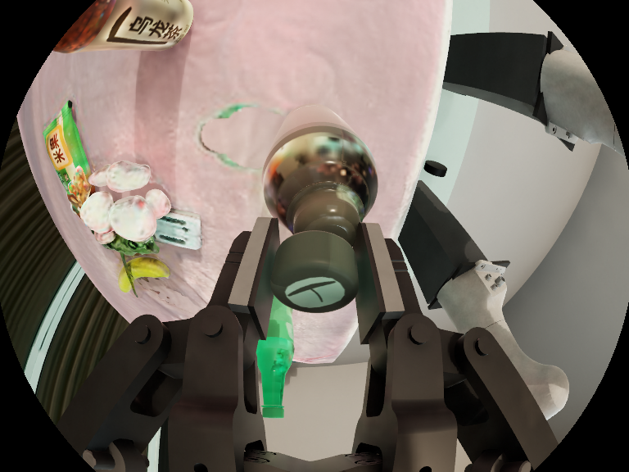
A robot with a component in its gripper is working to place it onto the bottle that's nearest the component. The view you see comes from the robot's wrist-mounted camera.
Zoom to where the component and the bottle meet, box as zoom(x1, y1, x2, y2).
zoom(260, 190, 380, 310)
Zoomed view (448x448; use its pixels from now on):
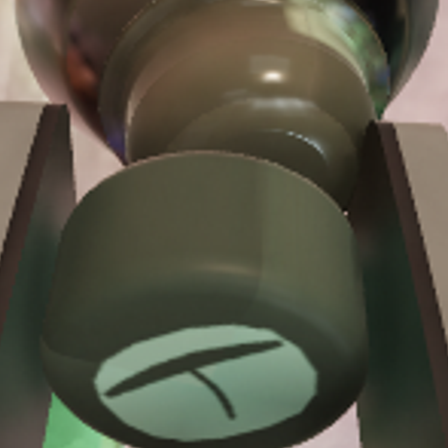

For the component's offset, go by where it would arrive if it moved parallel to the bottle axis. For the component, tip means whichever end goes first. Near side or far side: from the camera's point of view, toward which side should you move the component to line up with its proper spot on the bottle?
Near side

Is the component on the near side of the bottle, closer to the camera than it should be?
No

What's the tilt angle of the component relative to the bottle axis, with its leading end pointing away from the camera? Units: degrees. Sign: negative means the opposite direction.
0

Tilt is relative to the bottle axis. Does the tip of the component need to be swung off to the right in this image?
No.
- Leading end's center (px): (210, 258)
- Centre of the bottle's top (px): (259, 187)
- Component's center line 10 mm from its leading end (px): (209, 339)
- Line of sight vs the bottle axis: 42°
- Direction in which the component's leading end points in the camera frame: [0.02, -0.66, 0.75]
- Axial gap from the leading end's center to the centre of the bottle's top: 4 mm
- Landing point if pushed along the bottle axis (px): (207, 229)
